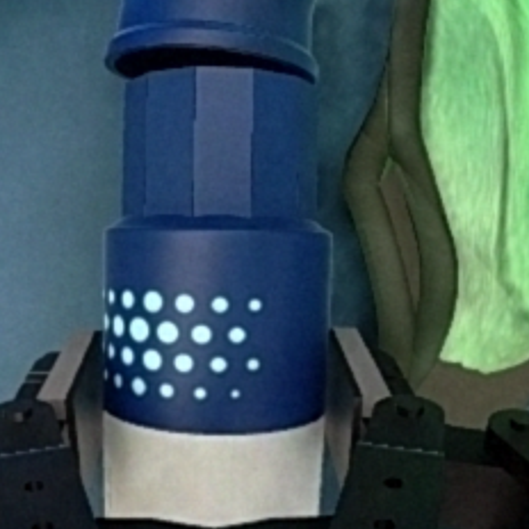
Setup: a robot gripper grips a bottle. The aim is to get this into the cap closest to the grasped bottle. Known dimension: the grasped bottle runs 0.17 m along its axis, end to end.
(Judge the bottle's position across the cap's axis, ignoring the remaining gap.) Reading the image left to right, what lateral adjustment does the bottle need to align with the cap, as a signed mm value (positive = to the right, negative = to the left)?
-2.7 mm
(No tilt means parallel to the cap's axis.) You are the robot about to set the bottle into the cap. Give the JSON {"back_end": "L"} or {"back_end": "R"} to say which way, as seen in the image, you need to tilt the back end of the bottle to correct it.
{"back_end": "L"}
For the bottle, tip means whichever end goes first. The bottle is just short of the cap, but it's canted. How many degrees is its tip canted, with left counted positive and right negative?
+4°
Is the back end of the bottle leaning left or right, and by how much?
Right, 4°
